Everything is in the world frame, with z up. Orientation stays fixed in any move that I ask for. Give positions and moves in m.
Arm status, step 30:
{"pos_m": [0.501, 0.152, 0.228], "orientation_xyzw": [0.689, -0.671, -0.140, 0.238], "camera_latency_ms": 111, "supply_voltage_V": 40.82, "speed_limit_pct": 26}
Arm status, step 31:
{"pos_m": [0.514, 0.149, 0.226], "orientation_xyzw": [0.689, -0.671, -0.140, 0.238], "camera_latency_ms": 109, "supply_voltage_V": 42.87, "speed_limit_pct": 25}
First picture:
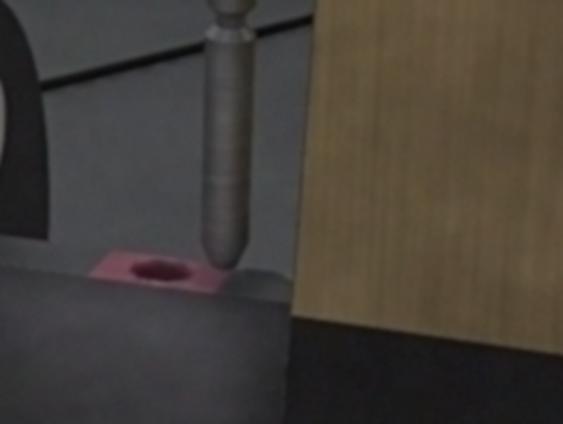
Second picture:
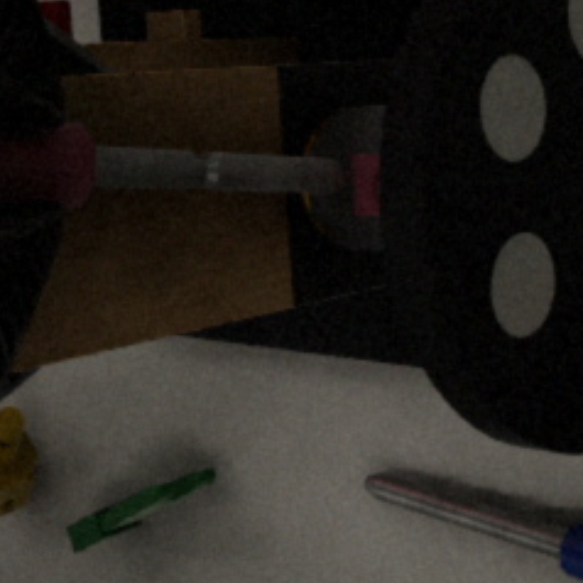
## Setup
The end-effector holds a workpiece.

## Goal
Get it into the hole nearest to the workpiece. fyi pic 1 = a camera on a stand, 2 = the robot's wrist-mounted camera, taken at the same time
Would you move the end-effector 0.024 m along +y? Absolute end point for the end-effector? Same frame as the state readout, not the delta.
[0.514, 0.173, 0.226]

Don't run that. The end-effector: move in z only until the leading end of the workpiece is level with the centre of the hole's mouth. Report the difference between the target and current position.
[0.000, 0.000, -0.002]

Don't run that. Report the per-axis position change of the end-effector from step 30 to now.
[0.013, -0.003, -0.002]

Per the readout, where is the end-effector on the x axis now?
0.514

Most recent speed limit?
25%
